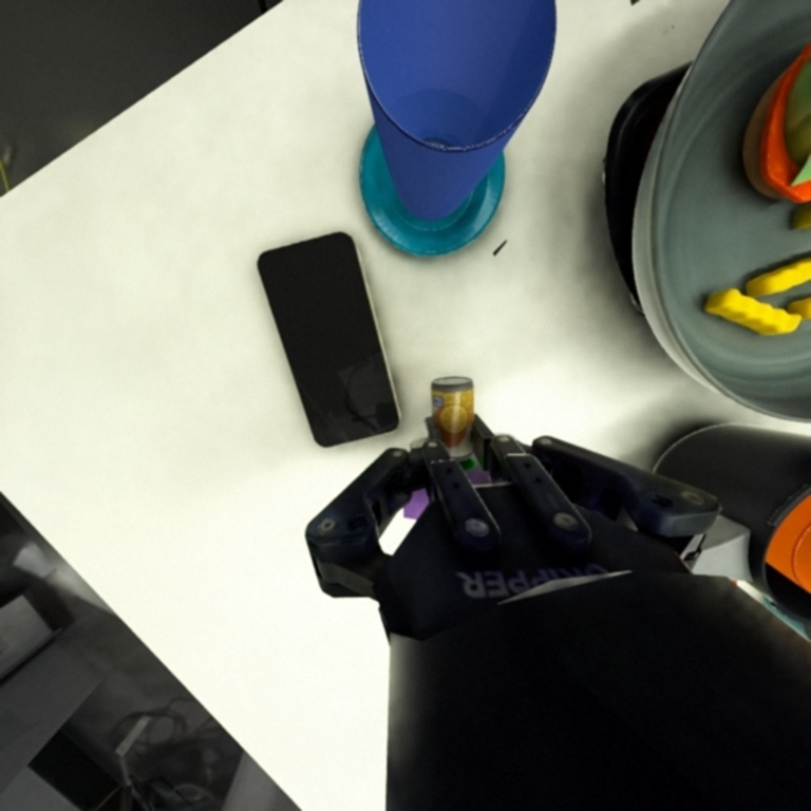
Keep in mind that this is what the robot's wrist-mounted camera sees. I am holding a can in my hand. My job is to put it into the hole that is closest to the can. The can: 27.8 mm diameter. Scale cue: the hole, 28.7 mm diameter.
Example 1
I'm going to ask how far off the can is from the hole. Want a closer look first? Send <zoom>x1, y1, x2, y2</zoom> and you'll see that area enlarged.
<zoom>410, 370, 550, 510</zoom>
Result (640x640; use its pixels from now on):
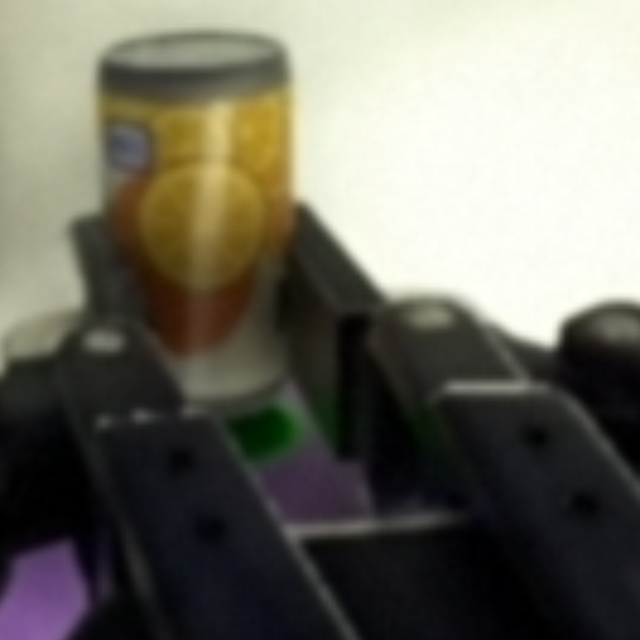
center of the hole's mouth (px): [196, 417]
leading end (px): [199, 376]
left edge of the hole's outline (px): [102, 408]
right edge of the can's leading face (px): [290, 379]
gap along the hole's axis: 6.6 mm
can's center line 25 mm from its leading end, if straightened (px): [207, 217]
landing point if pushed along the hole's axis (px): [196, 417]
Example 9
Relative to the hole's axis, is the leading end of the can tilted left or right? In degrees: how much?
4° right
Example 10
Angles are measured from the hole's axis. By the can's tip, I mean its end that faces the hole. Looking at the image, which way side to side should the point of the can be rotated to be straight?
Left
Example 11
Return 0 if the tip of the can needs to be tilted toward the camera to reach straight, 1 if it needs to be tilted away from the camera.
0
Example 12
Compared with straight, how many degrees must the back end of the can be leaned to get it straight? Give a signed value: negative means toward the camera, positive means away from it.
+7°
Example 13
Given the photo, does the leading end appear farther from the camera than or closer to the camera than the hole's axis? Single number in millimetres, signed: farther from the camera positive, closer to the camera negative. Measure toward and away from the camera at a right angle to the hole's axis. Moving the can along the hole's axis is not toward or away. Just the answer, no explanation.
-0.1
